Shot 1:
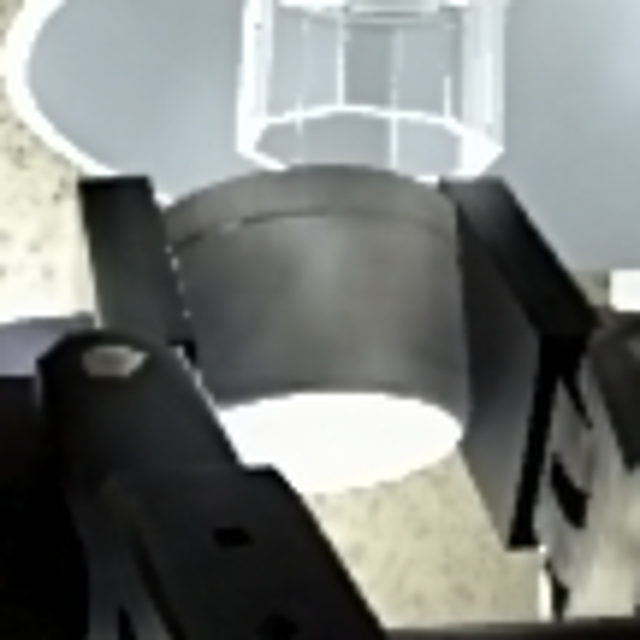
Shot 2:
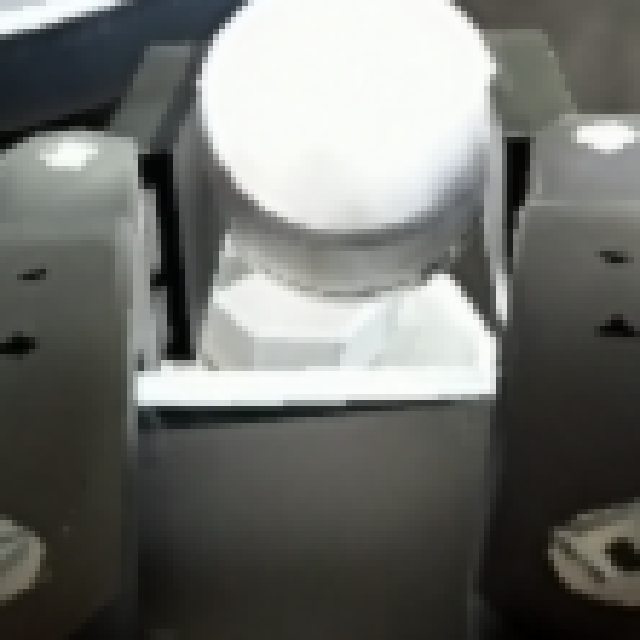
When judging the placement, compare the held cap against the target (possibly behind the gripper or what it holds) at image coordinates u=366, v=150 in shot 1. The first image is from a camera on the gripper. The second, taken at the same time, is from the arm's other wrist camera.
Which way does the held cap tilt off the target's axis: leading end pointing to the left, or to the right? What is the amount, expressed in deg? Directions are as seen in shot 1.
left, 9°
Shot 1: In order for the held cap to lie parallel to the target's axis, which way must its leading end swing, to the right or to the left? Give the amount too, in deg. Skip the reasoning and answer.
right, 9°
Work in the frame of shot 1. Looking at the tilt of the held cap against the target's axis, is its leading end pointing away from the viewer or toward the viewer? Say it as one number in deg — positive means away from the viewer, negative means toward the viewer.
12
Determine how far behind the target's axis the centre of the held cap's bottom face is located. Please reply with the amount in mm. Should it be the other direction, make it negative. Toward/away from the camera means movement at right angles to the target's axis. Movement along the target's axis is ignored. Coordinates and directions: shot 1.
3.9
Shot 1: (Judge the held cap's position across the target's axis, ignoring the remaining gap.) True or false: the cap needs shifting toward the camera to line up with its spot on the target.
True
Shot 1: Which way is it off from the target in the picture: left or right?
Left
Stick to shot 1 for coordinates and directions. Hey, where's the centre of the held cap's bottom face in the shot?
(297, 238)
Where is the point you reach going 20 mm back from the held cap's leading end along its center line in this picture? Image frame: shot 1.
(314, 427)
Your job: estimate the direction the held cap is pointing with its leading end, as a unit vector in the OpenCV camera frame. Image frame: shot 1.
[-0.01, -0.89, 0.45]
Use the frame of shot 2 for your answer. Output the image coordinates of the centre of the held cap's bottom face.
(352, 171)
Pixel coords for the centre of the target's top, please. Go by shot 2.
(300, 242)
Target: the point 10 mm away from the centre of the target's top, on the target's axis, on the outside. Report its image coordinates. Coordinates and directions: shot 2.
(304, 200)
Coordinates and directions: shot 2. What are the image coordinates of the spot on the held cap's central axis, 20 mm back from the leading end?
(345, 109)
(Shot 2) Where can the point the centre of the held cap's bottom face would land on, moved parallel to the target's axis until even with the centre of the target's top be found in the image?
(346, 207)
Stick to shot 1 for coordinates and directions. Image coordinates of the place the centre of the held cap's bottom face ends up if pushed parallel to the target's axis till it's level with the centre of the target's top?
(303, 157)
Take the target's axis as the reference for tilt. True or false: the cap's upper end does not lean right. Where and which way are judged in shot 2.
true
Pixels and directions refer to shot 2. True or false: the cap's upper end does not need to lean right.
false
